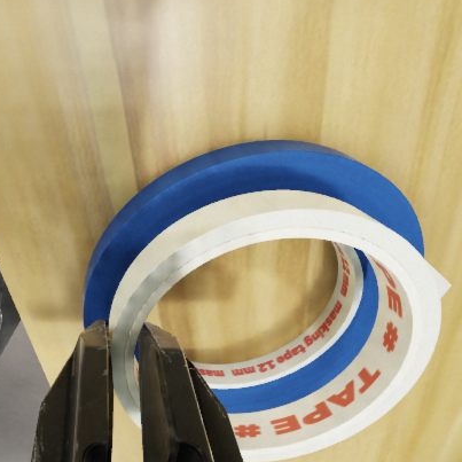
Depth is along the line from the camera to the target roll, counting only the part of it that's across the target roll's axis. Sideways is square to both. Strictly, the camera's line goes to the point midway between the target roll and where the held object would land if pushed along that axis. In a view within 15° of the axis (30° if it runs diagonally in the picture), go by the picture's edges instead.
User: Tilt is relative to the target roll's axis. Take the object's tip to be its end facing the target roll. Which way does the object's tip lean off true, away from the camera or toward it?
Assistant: Away
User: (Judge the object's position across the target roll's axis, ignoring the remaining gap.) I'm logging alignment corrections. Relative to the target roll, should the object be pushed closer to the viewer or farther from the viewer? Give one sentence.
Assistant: It should be pushed farther from the viewer.
